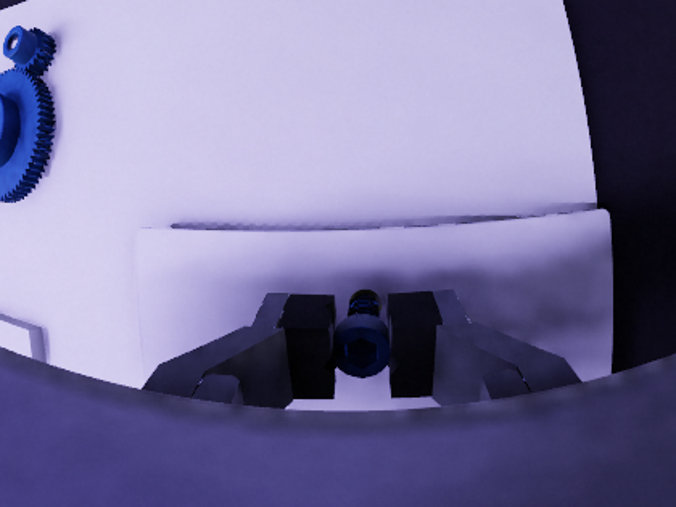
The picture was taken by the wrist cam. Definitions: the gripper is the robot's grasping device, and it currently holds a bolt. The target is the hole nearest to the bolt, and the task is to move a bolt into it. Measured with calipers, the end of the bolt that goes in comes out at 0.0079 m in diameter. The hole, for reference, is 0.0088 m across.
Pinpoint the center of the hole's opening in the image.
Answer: [365, 304]

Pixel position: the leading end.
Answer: [363, 307]

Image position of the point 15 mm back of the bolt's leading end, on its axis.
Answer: [362, 329]

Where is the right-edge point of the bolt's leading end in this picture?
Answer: [378, 307]

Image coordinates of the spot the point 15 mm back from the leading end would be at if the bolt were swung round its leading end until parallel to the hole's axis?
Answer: [358, 319]

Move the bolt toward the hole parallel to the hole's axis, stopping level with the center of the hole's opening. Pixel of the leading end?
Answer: [365, 303]

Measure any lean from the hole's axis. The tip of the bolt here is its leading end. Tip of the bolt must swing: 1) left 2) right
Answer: 2

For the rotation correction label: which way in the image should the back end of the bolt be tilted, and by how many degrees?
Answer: Left, 4°

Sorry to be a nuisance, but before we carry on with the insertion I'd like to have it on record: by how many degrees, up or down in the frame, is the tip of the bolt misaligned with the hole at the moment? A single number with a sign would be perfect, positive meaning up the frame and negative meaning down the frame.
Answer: +9°

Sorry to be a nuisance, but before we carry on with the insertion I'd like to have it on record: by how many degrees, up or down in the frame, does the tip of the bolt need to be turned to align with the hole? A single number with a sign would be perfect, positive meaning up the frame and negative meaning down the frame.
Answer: -9°
